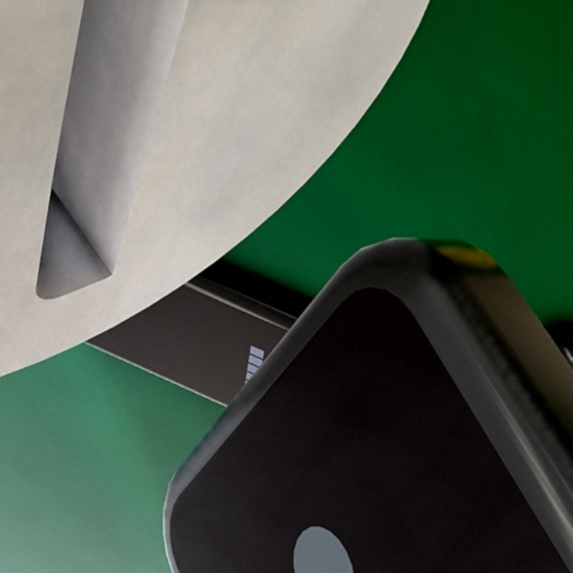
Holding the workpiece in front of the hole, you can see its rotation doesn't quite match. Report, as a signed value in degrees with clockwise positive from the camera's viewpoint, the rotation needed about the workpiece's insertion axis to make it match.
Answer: -14 degrees
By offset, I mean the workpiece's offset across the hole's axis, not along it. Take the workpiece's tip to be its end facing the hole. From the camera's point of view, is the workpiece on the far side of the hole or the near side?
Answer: The far side
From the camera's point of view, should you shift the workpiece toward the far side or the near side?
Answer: The near side
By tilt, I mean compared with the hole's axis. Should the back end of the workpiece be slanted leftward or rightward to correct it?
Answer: It should be slanted rightward.
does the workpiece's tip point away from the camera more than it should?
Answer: yes
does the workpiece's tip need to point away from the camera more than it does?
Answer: no
